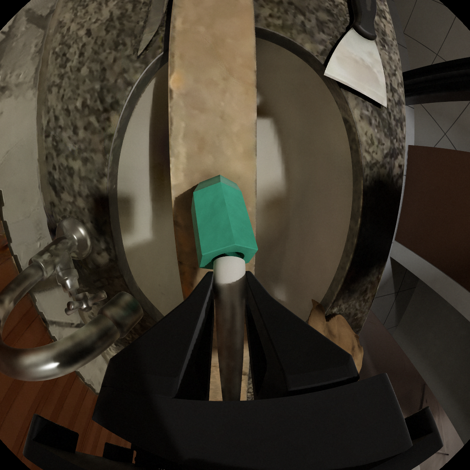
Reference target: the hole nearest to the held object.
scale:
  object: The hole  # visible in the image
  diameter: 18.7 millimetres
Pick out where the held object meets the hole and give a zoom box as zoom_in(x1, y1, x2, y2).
zoom_in(120, 220, 310, 410)
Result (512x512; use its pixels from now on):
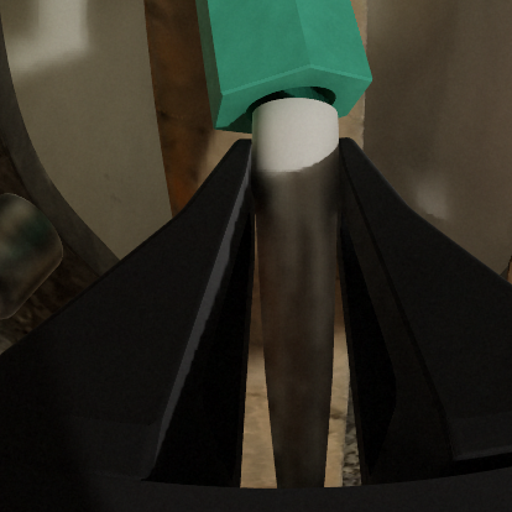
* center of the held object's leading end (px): (295,116)
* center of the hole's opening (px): (290,106)
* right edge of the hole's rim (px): (336,97)
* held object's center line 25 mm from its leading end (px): (296,241)
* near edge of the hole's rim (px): (287,88)
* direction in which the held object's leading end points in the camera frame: [-0.02, -0.85, 0.53]
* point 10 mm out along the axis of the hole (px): (300,152)
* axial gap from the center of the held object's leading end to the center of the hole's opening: 3.1 mm
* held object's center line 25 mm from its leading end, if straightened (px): (322,240)
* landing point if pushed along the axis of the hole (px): (292,102)
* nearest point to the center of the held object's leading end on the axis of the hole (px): (293,120)
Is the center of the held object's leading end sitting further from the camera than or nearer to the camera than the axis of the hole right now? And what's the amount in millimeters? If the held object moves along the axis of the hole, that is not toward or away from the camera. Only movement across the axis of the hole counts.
2.2 mm nearer
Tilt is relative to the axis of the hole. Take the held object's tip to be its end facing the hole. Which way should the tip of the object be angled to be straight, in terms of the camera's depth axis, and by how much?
Toward the camera, 4.3°
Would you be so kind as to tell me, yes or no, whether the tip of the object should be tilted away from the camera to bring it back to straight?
No
